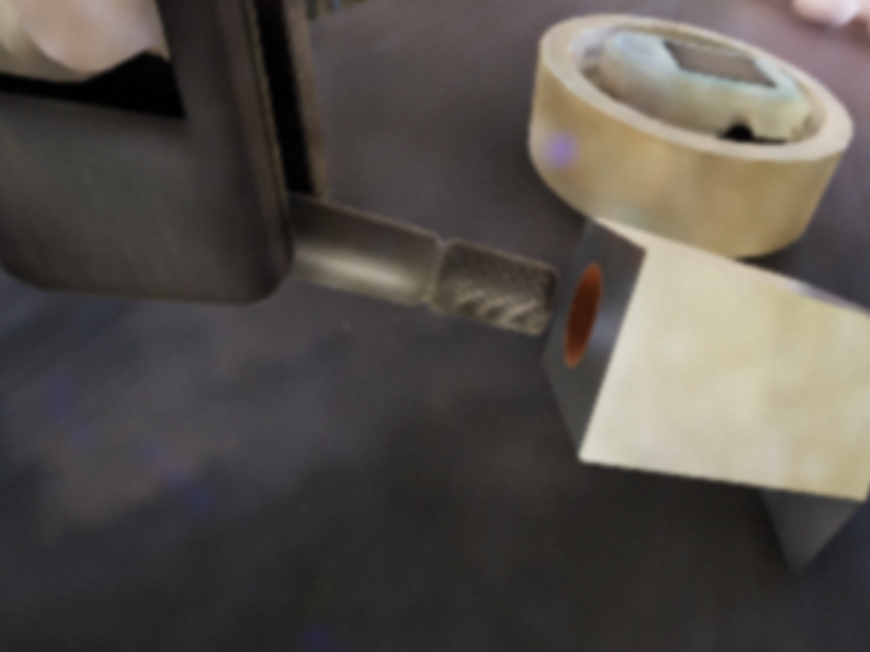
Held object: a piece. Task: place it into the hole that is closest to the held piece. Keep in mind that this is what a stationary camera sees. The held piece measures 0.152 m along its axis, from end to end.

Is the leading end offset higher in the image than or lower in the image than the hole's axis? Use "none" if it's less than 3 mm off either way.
none
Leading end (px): (548,301)
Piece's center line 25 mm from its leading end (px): (336,246)
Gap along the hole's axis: 4.6 mm
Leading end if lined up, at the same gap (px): (548,305)
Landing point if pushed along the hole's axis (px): (582,310)
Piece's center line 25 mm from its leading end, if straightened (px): (335,248)
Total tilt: 1°
